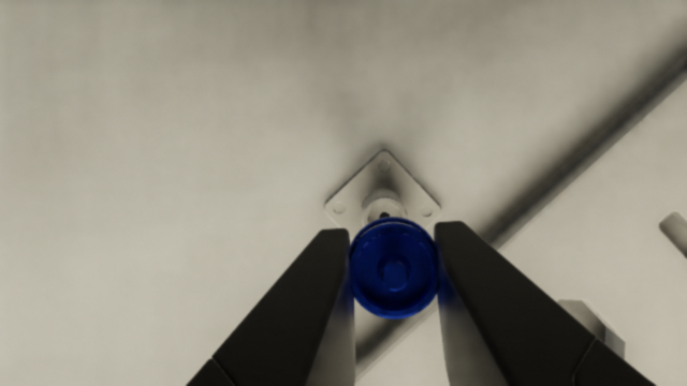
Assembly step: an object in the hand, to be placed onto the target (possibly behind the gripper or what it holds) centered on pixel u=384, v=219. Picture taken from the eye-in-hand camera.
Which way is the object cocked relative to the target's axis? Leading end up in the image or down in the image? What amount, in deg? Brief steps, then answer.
Leading end at (392, 261)
20 mm back along its center line: (394, 275)
If it were straight, that would be at (399, 291)
The difference has a component of 15.7 px up in the image
At about 7.44 px/mm, that's 15.7 / 7.44 = 2.1 mm
Its tail end leans asin(2.1 / 20) = 6° that way, so its leading end points down in the image
Answer: 6° down

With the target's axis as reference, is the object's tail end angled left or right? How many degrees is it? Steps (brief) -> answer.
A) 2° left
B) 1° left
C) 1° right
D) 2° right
Leading end at (392, 261)
20 mm back along its center line: (394, 275)
If it were straight, that would be at (399, 291)
The difference has a component of 4.5 px left
At about 7.59 px/mm, that's 4.5 / 7.59 = 0.6 mm
Its tail end leans asin(0.6 / 20) = 2° that way, so its leading end points right
Answer: A

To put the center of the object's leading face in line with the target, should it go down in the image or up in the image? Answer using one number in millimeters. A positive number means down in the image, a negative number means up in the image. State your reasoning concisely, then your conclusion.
Leading end at (392, 261), target at (384, 219)
Gap along the axis ≈ 13.5 mm
Pushed straight on, it lands at (389, 247)
Its miss has a component of 27.7 px down in the image
Scale that way ≈ 5.49 px/mm
Offset = 27.7 / 5.49 = 5.0 mm
Answer: -5.0

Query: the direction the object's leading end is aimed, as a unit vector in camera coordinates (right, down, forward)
[0.06, 0.01, 1.00]

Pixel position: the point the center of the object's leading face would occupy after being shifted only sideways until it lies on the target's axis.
(387, 230)
